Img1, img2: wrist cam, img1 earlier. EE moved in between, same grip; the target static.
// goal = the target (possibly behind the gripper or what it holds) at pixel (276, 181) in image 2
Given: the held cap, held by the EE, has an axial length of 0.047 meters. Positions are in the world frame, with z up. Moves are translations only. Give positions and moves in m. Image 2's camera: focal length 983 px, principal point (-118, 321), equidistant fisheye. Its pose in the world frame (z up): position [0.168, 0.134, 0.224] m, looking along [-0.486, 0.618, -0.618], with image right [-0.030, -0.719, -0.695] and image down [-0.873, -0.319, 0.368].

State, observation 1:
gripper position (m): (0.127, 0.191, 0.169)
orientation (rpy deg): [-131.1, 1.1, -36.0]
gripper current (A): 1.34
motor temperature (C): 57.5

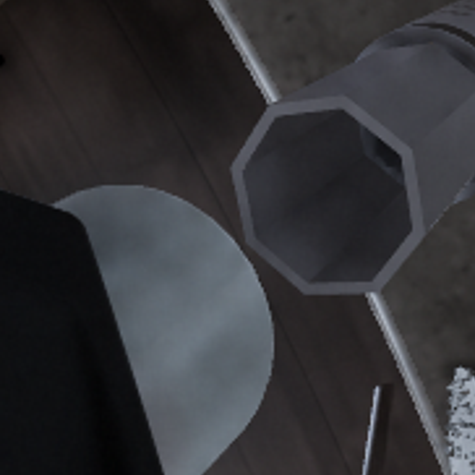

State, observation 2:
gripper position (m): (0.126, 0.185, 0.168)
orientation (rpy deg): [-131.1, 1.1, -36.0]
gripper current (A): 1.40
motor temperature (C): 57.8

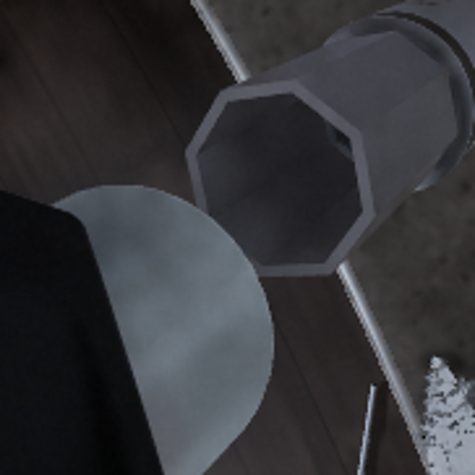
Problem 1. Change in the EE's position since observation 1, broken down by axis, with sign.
(-0.001, -0.006, -0.001)

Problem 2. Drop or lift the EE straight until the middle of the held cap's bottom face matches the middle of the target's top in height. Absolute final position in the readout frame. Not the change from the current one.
(0.126, 0.185, 0.145)

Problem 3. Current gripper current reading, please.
1.40 A
